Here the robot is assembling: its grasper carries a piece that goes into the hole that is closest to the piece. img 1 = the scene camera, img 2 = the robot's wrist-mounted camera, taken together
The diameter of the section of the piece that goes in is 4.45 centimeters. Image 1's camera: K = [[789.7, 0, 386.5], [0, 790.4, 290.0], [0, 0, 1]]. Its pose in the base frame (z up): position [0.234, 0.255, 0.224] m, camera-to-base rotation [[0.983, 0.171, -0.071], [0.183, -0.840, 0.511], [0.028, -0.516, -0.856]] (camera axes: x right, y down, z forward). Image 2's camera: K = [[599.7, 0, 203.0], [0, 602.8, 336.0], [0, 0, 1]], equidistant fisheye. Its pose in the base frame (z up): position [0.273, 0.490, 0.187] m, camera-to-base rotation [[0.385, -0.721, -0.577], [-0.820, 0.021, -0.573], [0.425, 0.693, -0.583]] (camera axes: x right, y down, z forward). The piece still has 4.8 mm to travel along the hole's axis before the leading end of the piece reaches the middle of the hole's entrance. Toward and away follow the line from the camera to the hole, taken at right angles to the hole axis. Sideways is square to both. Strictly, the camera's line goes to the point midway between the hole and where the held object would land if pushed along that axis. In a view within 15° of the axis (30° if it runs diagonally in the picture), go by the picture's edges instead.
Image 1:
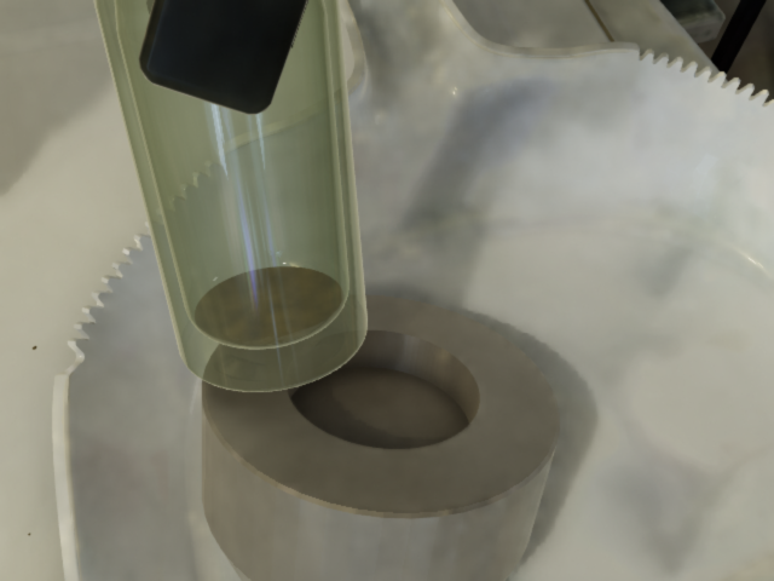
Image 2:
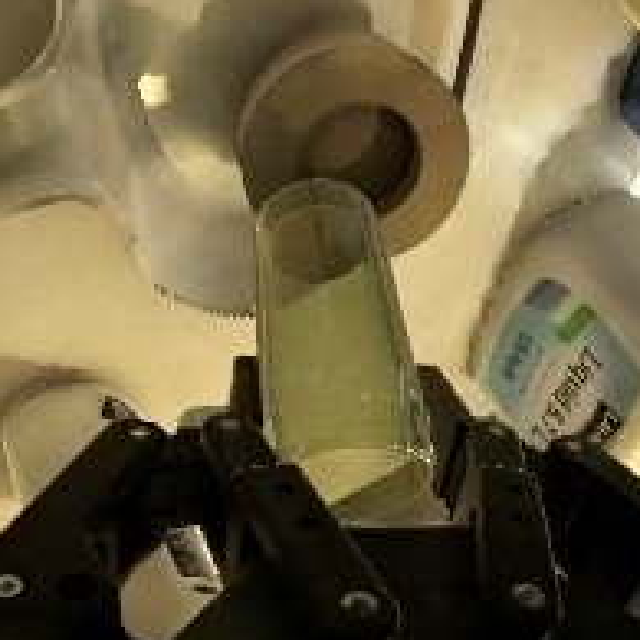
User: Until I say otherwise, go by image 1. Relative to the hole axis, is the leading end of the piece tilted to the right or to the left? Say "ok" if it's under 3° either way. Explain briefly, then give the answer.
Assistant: Leading end at (275, 337)
50 mm back along its center line: (242, 137)
If it were straight, that would be at (286, 135)
The difference has a component of 42.5 px to the left
At about 4.9 px/mm, that's 42.5 / 4.9 = 8.7 mm
Its back end leans asin(8.7 / 50) = 10° that way, so its leading end points to the right
Final answer: Right

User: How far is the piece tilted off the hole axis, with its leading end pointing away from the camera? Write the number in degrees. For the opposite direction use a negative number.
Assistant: 2

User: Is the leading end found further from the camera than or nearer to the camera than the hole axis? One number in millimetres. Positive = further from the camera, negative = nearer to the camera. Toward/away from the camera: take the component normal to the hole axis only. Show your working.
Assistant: Image 1: leading end at (275, 337), hole at (383, 383)
Image 2: leading end at (315, 228), hole at (360, 163)
Let g be the gap along the axis, d the offset away from image 1's camera, and s the offset to the right in image 1
s ≈ -26.5 mm
In image 1 it looks 7.3 mm out along the axis: 0.81 g + 0.59 d + 0.05 s = 7.3
In image 2 it looks 13.3 mm out along the axis: 0.41 g - 0.66 d - 0.63 s = 13.3
Solving: g = 4.8 mm, d = 8.1 mm
Final answer: 8.1

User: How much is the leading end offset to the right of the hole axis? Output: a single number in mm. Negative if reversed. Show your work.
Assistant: Leading end at (275, 337), hole at (383, 383)
Gap along the axis ≈ 4.8 mm
Pushed straight in, it lands at (274, 353)
Its miss has a component of 111.4 px to the left
Scale that way ≈ 4.21 px/mm
Offset = 111.4 / 4.21 = 26.5 mm
Final answer: -26.5
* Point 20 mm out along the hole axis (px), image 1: (393, 310)
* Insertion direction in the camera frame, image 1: [-0.11, 0.86, 0.49]
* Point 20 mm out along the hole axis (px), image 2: (372, 187)
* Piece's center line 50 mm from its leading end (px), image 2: (331, 333)
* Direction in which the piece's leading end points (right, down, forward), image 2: [0.04, -0.74, 0.67]
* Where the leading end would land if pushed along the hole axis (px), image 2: (314, 222)

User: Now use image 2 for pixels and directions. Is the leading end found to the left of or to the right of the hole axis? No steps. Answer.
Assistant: Left

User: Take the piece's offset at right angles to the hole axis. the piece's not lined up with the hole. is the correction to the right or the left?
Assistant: to the right
